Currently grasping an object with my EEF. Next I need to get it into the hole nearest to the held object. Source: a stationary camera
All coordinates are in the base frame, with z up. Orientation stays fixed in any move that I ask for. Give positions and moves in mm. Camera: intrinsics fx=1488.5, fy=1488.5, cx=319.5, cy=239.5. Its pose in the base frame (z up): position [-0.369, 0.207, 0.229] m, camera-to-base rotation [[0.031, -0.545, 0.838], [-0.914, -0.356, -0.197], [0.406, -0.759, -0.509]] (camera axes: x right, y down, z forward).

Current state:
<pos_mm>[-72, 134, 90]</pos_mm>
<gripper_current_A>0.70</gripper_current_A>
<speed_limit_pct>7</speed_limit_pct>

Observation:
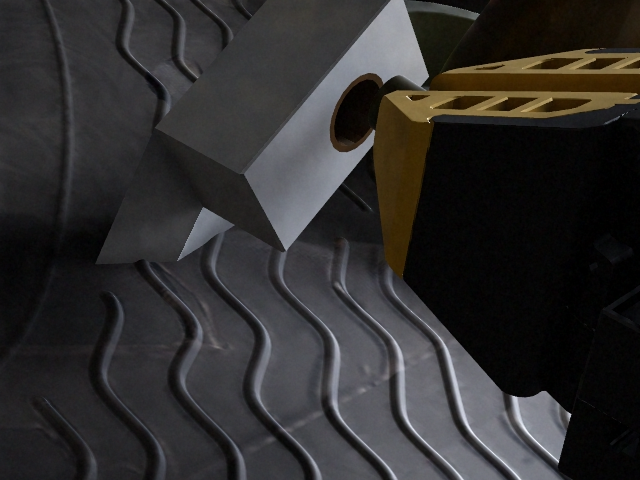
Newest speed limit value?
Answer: 7%
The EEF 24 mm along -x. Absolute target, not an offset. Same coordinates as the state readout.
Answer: [-96, 134, 90]
